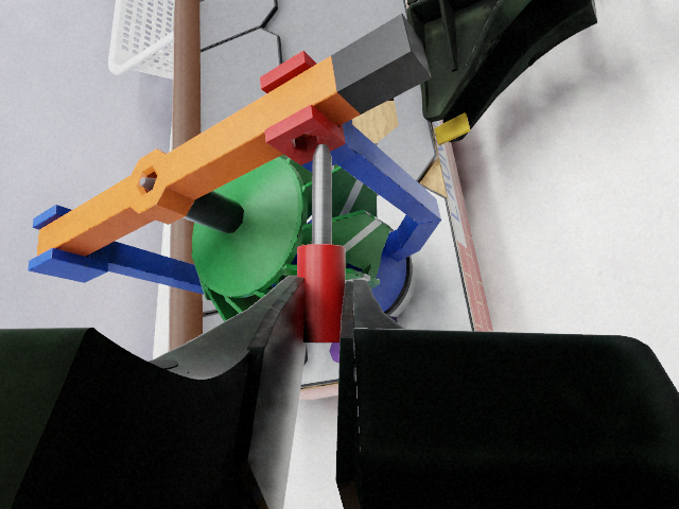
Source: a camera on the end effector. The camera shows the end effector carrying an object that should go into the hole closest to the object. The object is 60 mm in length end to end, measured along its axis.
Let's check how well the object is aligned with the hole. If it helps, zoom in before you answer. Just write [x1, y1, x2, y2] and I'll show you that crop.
[240, 110, 360, 230]
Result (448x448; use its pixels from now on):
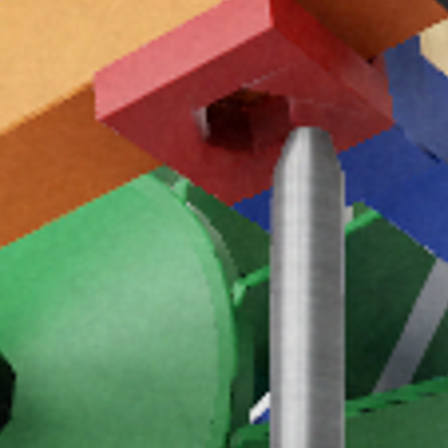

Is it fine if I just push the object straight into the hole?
No. Swing the object's back end 8 degrees right and 14 degrees toward the camera, pivoting on its leading end. Shift the object 4.9 mm left. Then slide it straight in.

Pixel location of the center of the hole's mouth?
(247, 123)

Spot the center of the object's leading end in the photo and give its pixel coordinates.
(308, 131)

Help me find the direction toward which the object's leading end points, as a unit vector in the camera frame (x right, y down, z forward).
[0.00, -0.99, 0.14]

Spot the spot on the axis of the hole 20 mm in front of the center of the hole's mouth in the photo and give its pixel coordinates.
(275, 334)

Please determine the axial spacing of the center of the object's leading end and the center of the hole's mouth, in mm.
1.9

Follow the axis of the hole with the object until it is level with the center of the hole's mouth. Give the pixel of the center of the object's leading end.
(306, 112)
